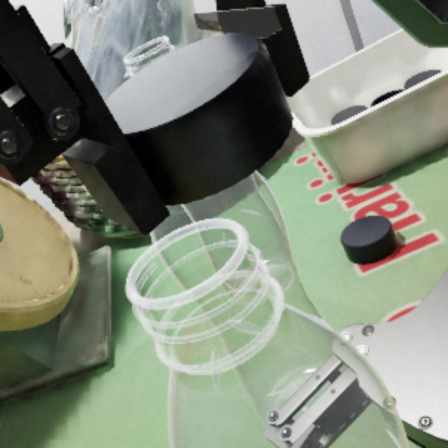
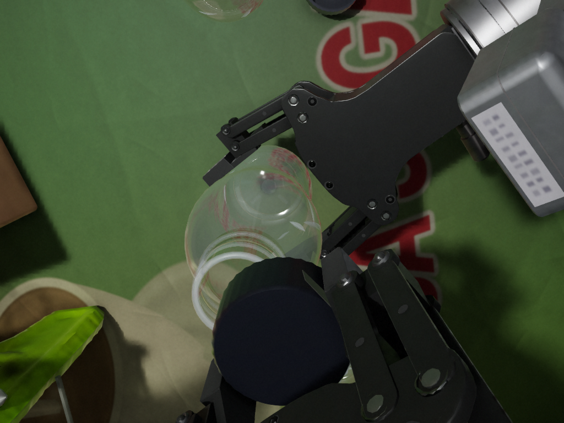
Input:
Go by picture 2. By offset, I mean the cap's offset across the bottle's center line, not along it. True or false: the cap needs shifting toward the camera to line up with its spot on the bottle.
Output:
False

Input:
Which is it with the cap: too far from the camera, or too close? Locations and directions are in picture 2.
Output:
Too close to the camera, 7 mm.

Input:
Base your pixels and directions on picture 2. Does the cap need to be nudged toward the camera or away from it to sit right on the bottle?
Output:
Away from it

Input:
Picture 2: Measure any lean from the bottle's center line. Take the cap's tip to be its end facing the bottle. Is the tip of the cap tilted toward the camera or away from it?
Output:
toward

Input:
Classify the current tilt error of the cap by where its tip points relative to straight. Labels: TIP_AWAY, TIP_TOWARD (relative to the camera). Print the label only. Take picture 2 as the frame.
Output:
TIP_TOWARD

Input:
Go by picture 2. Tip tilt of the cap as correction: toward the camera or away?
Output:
As correction, the tip should be tilted 5° away from the camera.

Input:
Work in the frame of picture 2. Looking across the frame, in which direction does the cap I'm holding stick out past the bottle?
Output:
To the right.

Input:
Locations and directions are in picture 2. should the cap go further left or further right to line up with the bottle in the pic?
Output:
further left

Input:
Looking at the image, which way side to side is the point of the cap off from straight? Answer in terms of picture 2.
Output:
Left
